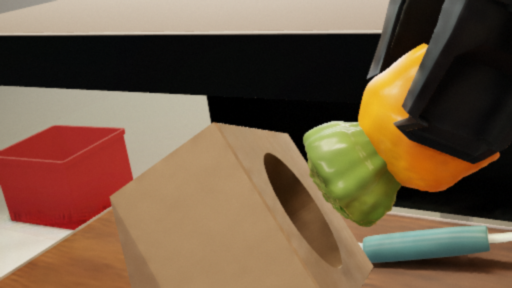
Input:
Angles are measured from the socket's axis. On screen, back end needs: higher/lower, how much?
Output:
Higher, 2°

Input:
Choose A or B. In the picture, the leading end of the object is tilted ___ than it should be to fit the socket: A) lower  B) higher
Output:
B

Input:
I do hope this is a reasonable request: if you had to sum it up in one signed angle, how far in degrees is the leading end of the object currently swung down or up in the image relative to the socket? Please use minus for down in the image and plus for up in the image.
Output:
+2°

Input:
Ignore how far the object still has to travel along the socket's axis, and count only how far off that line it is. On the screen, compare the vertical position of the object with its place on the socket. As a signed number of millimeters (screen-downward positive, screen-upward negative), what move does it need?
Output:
+2.3 mm

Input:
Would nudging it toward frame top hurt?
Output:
Yes

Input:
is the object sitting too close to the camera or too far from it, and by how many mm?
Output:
too far from the camera, 4.1 mm

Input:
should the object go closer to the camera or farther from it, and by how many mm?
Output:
closer to the camera, 4.1 mm

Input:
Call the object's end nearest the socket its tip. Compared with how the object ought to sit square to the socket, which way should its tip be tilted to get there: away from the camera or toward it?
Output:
Away from the camera
